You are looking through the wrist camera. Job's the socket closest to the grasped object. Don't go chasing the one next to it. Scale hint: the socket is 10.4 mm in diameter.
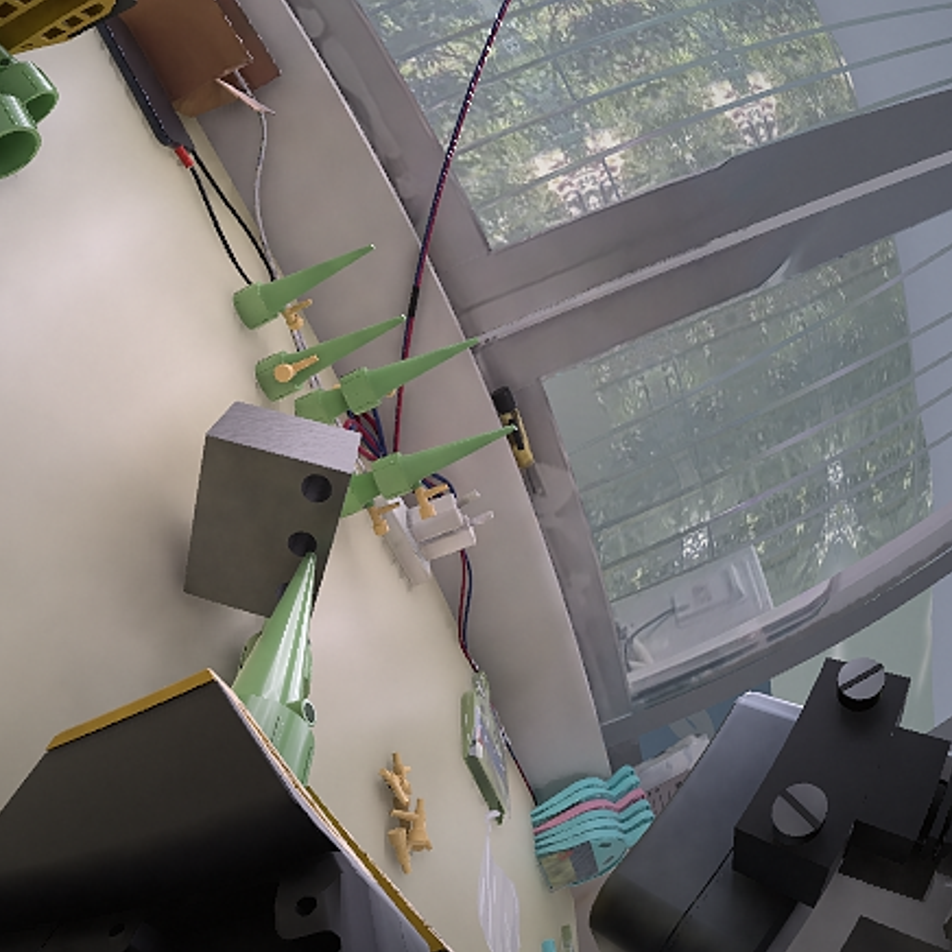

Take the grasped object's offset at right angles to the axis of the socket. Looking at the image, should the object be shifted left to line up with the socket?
Yes

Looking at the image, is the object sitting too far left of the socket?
No

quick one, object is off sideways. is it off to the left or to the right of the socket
to the right

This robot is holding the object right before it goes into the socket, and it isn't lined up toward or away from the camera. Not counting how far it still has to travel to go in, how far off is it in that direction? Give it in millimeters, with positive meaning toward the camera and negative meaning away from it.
-2 mm

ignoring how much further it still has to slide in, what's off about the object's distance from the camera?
it's too far
